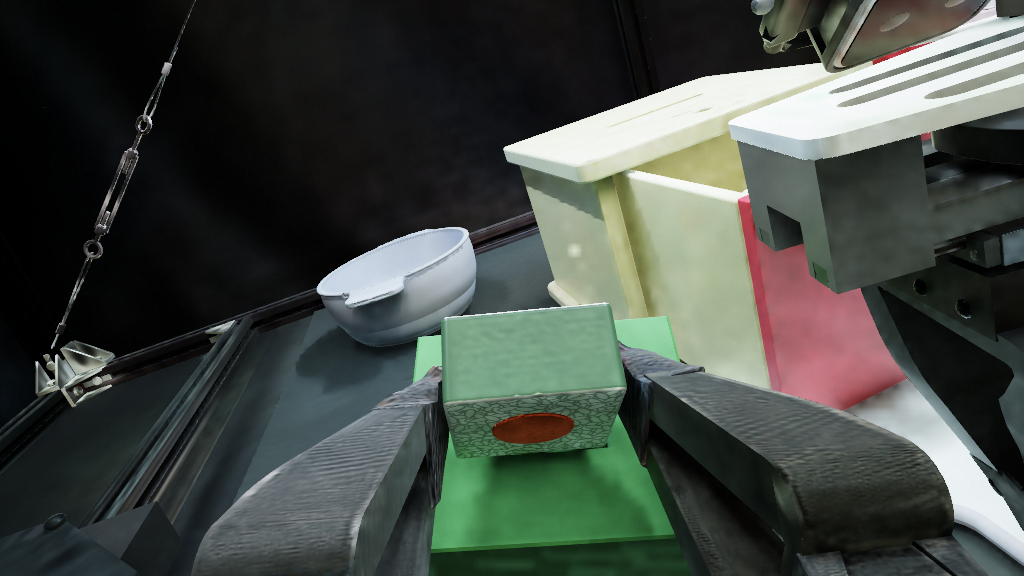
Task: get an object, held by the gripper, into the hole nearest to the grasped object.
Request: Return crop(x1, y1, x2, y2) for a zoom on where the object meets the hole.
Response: crop(350, 266, 660, 576)
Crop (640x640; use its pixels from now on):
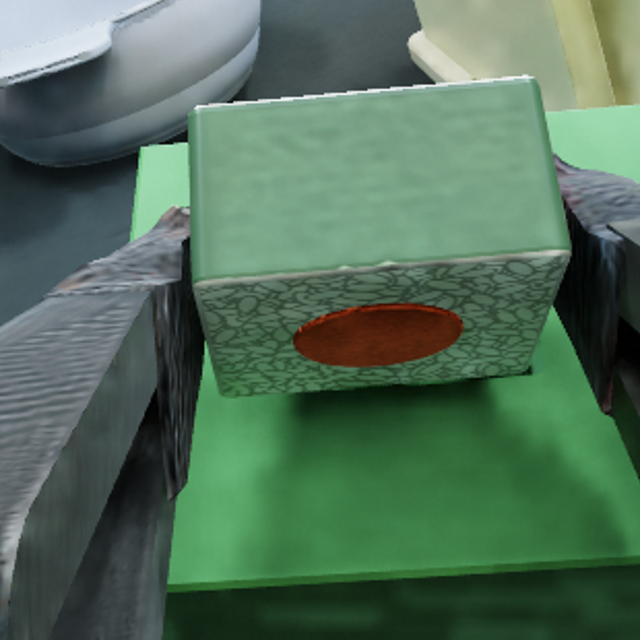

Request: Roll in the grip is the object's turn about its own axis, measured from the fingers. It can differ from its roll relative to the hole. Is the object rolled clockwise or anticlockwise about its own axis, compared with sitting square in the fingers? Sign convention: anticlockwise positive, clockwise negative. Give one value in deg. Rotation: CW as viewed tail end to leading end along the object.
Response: -0.9

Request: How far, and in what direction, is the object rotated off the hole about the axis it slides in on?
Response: 2.9 degrees counterclockwise

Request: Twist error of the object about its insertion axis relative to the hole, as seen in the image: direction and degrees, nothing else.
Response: counterclockwise 2.9°

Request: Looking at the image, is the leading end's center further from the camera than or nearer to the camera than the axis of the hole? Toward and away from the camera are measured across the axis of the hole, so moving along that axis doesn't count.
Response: Nearer

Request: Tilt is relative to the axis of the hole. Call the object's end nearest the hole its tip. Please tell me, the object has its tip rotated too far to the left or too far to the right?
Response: Too far to the left.

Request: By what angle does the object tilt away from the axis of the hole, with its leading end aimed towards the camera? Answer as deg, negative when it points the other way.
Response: -11.9

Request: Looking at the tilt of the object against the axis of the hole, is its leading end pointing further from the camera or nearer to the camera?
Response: Further
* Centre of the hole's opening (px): (388, 307)
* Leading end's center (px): (365, 302)
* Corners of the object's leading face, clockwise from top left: (213, 235), (500, 210), (528, 374), (219, 401)
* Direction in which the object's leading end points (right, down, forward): [0.02, 0.52, 0.85]
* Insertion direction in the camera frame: [0.11, 0.68, 0.73]
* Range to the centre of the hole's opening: 16.8 cm
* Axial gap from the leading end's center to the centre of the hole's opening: 9 mm
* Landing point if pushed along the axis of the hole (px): (372, 340)
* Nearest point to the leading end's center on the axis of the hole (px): (382, 269)
